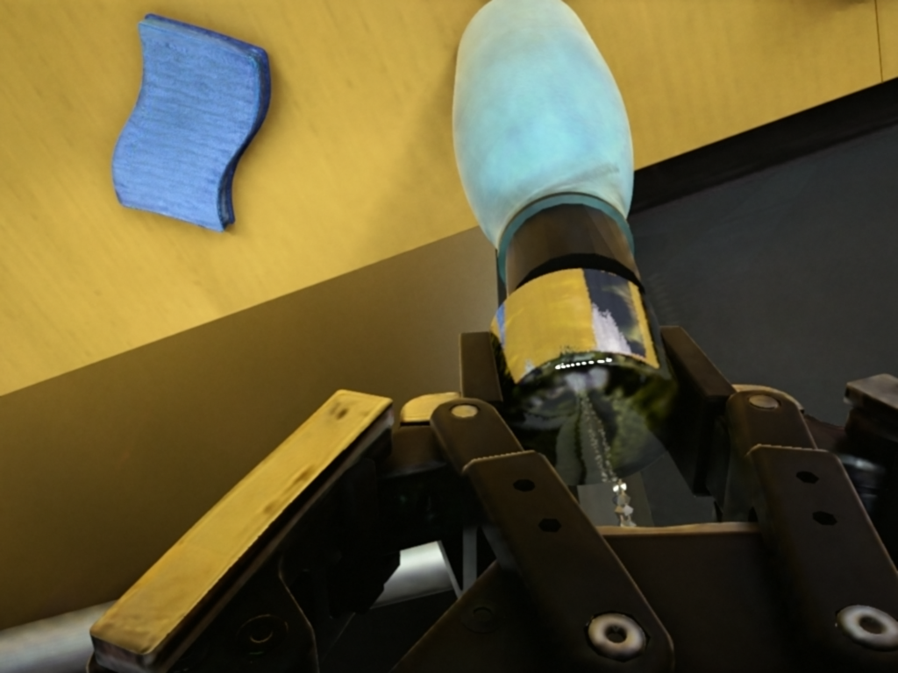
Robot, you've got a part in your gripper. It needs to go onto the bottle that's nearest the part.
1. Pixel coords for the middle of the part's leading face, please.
(571, 335)
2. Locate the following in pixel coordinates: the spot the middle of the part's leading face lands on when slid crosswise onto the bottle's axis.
(581, 332)
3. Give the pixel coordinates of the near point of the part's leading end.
(557, 269)
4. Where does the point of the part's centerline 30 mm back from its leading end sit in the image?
(589, 430)
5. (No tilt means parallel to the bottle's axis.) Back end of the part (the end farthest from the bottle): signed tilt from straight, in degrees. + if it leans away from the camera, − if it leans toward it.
7°
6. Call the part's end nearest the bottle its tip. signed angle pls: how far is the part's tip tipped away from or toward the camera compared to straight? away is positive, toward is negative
-7°
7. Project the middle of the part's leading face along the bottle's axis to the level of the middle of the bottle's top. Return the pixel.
(568, 317)
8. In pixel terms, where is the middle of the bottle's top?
(577, 314)
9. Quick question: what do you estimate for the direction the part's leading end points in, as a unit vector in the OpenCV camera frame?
[0.01, -0.65, 0.76]
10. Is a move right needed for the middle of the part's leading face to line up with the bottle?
Yes
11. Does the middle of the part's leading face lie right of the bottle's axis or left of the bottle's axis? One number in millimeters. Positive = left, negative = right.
+2
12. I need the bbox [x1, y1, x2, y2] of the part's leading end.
[489, 267, 656, 393]
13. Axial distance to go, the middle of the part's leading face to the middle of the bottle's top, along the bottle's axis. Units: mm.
8 mm
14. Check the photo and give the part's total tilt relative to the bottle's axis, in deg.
7 degrees
